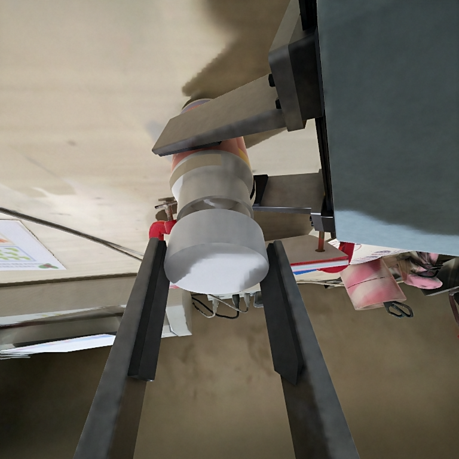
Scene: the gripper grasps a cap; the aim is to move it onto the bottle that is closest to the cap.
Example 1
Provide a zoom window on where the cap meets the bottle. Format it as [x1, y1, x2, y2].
[140, 130, 300, 290]
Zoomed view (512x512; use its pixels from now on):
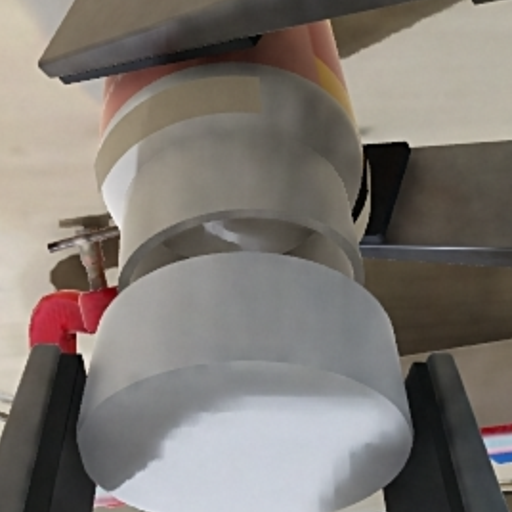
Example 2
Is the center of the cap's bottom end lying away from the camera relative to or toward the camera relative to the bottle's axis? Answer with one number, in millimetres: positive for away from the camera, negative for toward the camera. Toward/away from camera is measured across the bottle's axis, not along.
0
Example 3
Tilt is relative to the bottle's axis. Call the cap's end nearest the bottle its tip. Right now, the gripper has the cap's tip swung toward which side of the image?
Right
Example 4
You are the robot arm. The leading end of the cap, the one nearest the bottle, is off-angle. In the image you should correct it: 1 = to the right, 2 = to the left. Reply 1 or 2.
2
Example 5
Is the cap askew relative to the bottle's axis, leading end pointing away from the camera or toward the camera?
Away
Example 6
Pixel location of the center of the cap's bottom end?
[247, 360]
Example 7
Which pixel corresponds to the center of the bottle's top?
[244, 296]
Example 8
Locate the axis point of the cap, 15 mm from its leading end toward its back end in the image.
[247, 435]
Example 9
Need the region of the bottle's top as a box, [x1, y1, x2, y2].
[116, 209, 363, 359]
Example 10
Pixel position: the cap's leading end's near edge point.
[238, 251]
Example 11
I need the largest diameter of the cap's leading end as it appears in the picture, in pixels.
299 px
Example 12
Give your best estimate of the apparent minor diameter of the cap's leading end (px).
183 px
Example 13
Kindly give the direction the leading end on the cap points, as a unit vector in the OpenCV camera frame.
[-0.04, -0.75, 0.66]
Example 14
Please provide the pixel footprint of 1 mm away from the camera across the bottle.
3.1
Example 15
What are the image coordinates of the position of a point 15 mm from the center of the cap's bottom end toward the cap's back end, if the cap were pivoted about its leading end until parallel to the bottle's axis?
[254, 439]
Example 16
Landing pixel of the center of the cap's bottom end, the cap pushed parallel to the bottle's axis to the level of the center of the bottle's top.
[241, 297]
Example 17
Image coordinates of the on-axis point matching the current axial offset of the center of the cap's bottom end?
[250, 359]
